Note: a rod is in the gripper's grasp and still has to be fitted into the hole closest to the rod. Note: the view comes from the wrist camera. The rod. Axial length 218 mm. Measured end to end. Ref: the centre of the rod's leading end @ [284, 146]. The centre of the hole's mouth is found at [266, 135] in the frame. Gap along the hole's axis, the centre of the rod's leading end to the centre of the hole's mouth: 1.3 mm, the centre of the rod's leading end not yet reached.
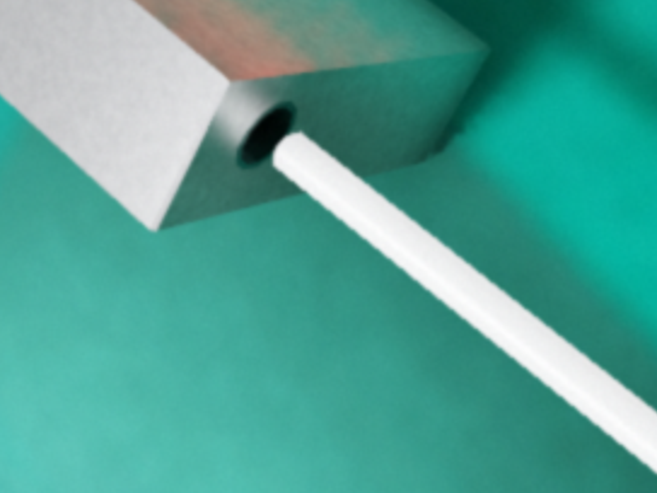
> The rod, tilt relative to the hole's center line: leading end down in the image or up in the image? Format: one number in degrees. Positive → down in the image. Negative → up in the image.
1
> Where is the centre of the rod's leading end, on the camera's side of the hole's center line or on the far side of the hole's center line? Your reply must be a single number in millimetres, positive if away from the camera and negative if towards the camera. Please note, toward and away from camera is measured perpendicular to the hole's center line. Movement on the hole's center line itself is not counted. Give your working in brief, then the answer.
Leading end at [284, 146], hole at [266, 135]
Gap along the axis ≈ 1.3 mm
Pushed straight in, it lands at [276, 139]
Its miss has a component of 9.7 px away from the camera
Scale that way ≈ 3.91 px/mm
Offset = 9.7 / 3.91 = 2.5 mm
Final answer: 2.5
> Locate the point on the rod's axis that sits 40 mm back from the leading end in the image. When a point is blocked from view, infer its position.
[572, 375]
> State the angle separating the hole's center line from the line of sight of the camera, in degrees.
65 degrees
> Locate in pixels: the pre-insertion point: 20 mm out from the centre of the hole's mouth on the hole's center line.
[402, 249]
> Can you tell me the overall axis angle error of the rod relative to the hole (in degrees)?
2 degrees
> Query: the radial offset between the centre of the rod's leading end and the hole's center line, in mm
2.5 mm
